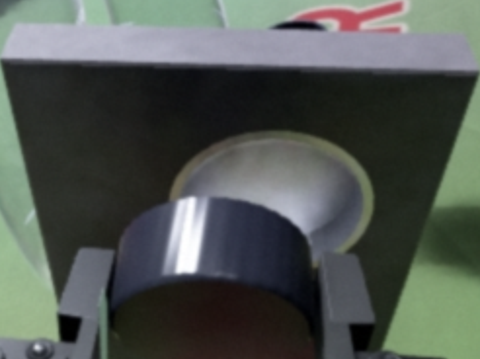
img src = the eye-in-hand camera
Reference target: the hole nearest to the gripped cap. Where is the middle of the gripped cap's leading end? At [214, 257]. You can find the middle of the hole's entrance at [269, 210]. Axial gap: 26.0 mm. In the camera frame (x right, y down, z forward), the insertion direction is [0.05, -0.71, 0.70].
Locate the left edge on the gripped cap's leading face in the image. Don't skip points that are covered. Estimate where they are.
[120, 255]
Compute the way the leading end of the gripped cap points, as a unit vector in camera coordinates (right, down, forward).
[0.07, -0.79, 0.61]
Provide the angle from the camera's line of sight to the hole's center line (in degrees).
45
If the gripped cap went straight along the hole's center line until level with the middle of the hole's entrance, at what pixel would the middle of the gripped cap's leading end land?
[217, 174]
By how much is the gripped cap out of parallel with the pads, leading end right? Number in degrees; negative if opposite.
0
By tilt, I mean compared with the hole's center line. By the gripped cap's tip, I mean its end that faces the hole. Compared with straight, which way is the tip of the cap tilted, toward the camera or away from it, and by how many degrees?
Toward the camera, 7°
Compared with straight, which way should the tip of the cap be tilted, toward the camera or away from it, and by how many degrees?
Away from the camera, 7°
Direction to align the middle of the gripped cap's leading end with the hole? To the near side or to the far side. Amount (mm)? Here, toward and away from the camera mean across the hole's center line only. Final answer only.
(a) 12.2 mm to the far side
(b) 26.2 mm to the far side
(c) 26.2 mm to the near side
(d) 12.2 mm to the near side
a
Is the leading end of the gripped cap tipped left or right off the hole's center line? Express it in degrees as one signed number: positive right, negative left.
1
